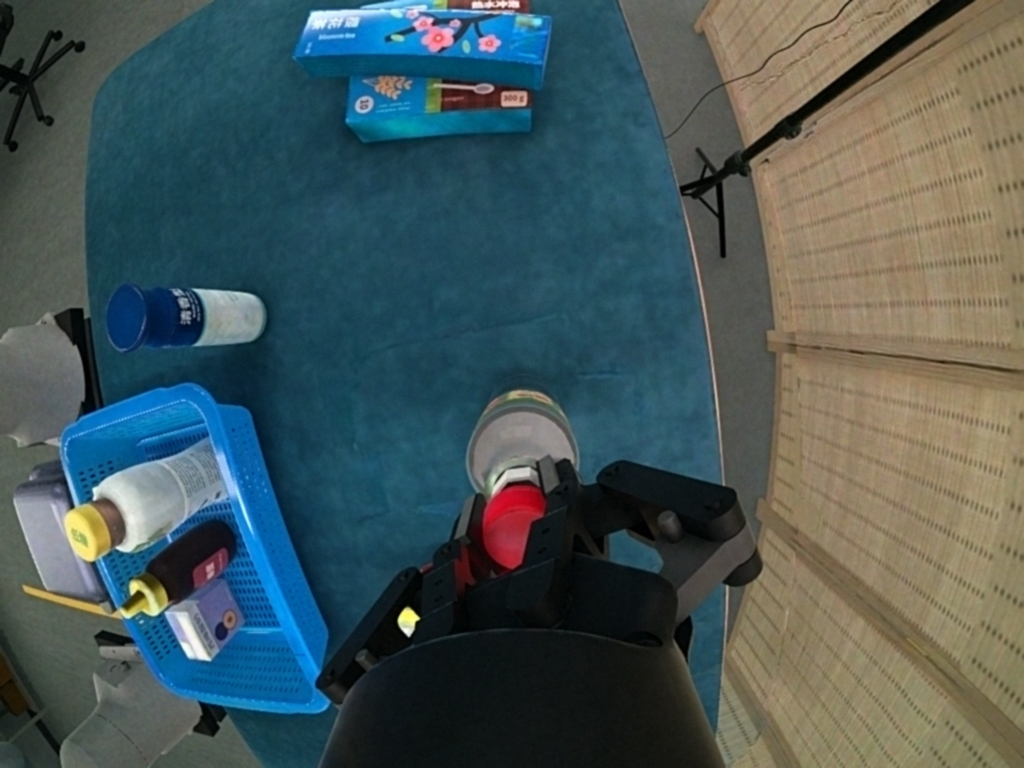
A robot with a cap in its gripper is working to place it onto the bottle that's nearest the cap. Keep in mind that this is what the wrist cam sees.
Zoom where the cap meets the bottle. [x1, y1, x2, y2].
[450, 450, 590, 590]
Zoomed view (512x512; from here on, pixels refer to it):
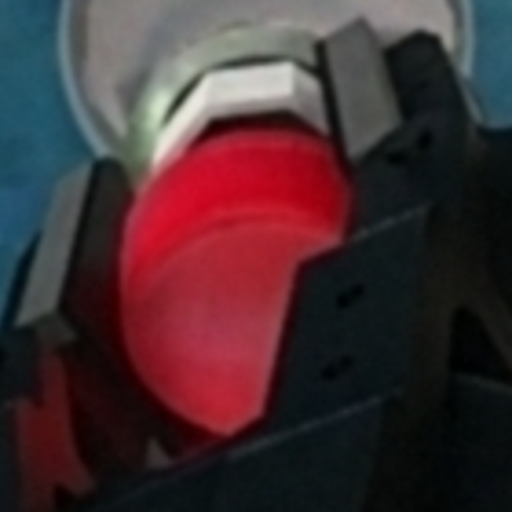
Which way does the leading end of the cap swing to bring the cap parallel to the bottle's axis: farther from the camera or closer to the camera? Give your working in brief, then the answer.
Leading end at [263, 255]
10 mm back along its center line: [264, 301]
If it were straight, that would be at [262, 293]
The difference has a component of 8.3 px farther from the camera
At about 8.59 px/mm, that's 8.3 / 8.59 = 1.0 mm
Its back end leans asin(1.0 / 10) = 6° that way, so its leading end points closer to the camera
=> farther
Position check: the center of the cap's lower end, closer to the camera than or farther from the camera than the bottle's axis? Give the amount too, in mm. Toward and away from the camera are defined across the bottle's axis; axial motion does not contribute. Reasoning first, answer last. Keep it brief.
Leading end at [263, 255], bottle at [262, 198]
Gap along the axis ≈ 5.0 mm
Pushed straight on, it lands at [264, 237]
Its miss has a component of 38.8 px farther from the camera
Scale that way ≈ 8.19 px/mm
Offset = 38.8 / 8.19 = 4.7 mm
=> 4.7 mm farther
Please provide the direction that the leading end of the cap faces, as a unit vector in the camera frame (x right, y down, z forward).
[0.01, -0.22, 0.98]
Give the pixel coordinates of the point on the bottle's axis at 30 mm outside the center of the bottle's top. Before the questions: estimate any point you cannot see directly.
[259, 314]
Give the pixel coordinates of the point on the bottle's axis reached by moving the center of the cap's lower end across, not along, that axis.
[262, 215]
